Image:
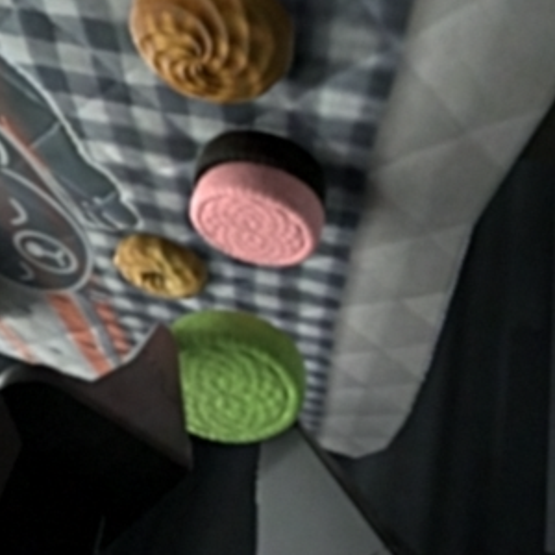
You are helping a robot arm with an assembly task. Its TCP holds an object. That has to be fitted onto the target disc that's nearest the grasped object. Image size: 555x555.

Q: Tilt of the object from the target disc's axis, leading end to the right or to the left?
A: left
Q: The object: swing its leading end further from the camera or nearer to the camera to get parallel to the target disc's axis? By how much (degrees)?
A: 23 deg nearer
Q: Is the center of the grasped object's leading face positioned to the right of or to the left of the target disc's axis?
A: right
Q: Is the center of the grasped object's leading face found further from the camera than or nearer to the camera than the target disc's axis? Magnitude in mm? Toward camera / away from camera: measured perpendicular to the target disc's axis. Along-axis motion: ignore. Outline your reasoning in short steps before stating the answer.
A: Leading end at (230, 364), target disc at (252, 232)
Gap along the axis ≈ 38.3 mm
Pushed straight on, it lands at (267, 248)
Its miss has a component of 10.8 px further from the camera
Scale that way ≈ 1.71 px/mm
Offset = 10.8 / 1.71 = 6.3 mm
=> 6.3 mm further
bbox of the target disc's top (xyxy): [190, 190, 315, 267]
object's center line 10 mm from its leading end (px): (224, 393)
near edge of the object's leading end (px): (246, 310)
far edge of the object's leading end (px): (216, 411)
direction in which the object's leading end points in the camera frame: [0.15, -0.56, 0.81]
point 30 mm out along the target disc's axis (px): (221, 322)
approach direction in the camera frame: [0.29, -0.80, 0.52]
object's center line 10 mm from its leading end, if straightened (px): (219, 399)
